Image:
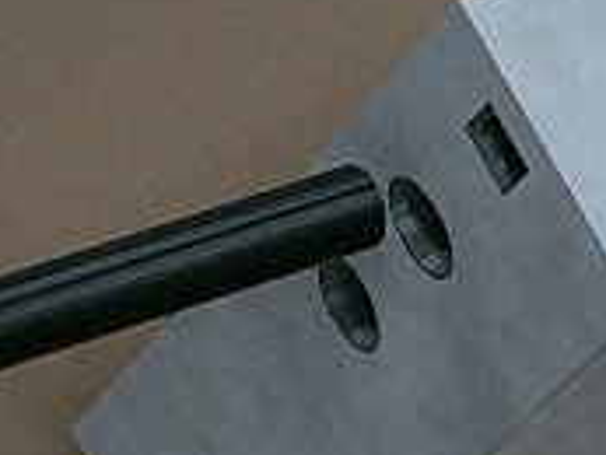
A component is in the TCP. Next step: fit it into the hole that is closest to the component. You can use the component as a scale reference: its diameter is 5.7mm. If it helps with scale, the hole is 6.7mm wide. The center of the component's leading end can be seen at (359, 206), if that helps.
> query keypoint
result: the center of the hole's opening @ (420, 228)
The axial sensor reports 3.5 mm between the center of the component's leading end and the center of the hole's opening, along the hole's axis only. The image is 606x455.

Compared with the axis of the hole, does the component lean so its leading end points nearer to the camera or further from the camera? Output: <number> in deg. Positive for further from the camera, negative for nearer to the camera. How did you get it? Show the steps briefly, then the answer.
If it were straight, the component would be seen about 66° from end-on
It's seen about 55° from end-on
Its back end leans 66 - 55 = 11° nearer to the camera, so its leading end points further from the camera
Answer: 11

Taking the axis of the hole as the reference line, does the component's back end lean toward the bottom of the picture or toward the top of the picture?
up
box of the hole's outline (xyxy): [391, 181, 450, 274]
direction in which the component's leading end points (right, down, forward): [0.80, -0.24, 0.55]
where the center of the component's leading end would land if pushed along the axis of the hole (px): (401, 185)
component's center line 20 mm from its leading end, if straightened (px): (106, 332)
